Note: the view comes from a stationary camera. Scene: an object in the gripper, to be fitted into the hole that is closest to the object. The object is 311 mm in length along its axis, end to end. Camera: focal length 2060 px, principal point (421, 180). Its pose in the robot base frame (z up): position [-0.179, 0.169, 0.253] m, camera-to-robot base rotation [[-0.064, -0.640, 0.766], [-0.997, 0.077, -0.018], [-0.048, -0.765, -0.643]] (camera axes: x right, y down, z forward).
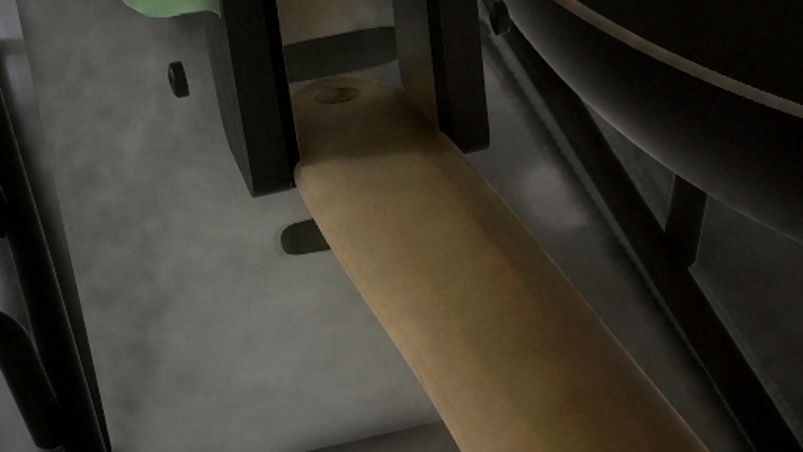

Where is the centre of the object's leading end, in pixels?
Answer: (327, 97)

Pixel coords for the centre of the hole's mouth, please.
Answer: (333, 55)

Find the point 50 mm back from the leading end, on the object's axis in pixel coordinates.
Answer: (410, 206)

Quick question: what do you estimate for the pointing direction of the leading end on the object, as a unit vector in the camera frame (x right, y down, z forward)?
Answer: [-0.24, -0.29, 0.93]

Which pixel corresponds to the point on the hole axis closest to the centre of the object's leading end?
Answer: (344, 83)

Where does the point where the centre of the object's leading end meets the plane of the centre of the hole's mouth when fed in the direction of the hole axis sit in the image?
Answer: (316, 69)

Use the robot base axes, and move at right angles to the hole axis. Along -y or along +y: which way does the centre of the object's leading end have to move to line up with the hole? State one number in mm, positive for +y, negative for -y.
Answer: -2

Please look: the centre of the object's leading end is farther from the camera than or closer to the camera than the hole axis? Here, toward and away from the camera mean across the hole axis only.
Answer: Farther

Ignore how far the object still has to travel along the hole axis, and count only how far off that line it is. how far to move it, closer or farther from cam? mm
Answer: closer, 1 mm

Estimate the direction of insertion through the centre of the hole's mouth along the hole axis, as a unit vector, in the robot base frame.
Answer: [0.98, 0.19, 0.00]

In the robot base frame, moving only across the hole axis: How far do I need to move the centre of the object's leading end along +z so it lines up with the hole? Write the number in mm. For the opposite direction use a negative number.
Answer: +2

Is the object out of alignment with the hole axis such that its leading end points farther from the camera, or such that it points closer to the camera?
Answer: Farther

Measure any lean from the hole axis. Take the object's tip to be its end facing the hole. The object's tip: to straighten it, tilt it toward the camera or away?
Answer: Toward, by 20°.

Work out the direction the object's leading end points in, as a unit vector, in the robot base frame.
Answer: [0.91, 0.20, -0.36]

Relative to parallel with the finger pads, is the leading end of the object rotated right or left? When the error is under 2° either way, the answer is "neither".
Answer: neither

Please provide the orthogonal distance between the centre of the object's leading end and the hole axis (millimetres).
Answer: 3 mm
